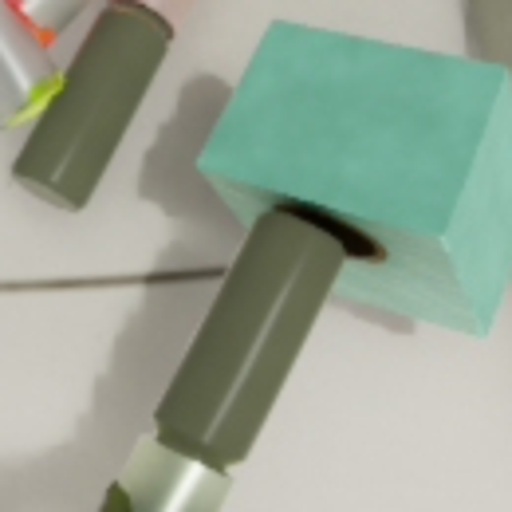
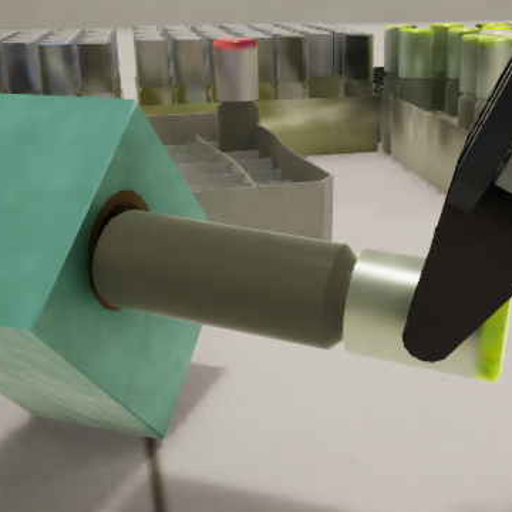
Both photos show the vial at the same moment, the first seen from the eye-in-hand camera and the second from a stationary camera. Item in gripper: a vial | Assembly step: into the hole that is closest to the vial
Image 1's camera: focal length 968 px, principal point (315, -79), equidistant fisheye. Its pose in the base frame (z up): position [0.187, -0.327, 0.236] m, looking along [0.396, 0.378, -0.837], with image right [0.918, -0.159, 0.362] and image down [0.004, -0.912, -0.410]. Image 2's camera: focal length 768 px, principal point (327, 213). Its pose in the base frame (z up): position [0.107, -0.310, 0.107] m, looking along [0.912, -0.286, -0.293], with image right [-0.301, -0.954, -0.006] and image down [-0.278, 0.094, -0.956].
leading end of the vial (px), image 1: (304, 230)
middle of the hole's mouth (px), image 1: (329, 234)
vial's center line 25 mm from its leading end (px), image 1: (248, 341)
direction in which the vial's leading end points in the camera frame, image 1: [0.42, -0.77, 0.48]
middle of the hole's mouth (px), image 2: (123, 250)
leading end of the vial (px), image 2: (117, 256)
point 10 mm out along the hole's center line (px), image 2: (165, 254)
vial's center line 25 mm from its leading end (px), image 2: (230, 277)
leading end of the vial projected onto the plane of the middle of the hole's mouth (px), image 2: (108, 255)
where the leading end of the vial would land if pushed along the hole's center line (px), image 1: (308, 221)
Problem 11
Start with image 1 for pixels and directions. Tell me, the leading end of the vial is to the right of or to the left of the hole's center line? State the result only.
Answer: left
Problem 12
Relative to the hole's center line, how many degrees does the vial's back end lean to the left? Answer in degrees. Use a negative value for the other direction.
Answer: 1
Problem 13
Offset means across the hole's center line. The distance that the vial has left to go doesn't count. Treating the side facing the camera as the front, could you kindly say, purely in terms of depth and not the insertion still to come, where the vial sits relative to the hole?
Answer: In front of it
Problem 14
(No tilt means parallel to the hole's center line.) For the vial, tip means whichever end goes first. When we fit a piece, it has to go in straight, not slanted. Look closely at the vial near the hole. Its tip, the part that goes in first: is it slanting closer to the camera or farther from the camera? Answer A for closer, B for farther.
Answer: A
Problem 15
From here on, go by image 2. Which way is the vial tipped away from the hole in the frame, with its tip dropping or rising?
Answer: rising
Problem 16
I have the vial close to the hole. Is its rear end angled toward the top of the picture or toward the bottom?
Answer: Bottom
